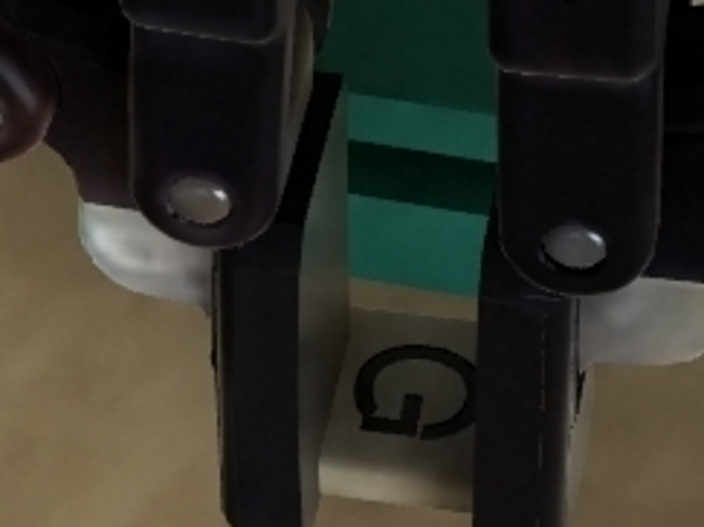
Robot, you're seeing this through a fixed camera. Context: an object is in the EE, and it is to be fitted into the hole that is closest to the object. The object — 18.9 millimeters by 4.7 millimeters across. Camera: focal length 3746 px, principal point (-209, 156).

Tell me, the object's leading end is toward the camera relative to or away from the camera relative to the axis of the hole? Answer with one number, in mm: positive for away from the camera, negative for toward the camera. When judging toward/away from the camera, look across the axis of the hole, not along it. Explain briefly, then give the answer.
Leading end at (434, 326), hole at (439, 181)
Gap along the axis ≈ 26.3 mm
Pushed straight in, it lands at (475, 135)
Its miss has a component of 51.7 px toward the camera
Scale that way ≈ 7.69 px/mm
Offset = 51.7 / 7.69 = 6.7 mm
Final answer: -6.7
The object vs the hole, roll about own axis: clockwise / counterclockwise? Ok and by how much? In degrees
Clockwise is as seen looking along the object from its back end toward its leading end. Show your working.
Across its leading end, its midline runs from (331, 314) to (539, 339)
Matched to the hole, that would run from (331, 310) to (539, 343)
So it's rolled about 4° counterclockwise
Final answer: counterclockwise, 4 degrees
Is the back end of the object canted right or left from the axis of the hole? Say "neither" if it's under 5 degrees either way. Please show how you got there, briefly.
Leading end at (434, 326)
10 mm back along its center line: (418, 413)
If it were straight, that would be at (418, 404)
The difference has a component of 2.0 px right
At about 11.47 px/mm, that's 2.0 / 11.47 = 0.2 mm
Its back end leans asin(0.2 / 10) = 1° that way, so its leading end points left
Final answer: neither
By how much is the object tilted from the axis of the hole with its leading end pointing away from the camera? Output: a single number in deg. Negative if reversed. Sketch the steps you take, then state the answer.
If it were straight, the object would be seen about 45° from end-on
It's seen about 51° from end-on
Its back end leans 51 - 45 = 6° away from the camera, so its leading end points toward the camera
Final answer: -6
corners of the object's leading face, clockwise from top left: (330, 297), (540, 322), (539, 355), (331, 330)
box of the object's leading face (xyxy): [330, 297, 540, 355]
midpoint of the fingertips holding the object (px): (406, 479)
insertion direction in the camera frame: [0.27, -0.66, 0.70]
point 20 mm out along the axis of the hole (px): (408, 324)
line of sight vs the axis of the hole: 43 degrees
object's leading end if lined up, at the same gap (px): (397, 371)
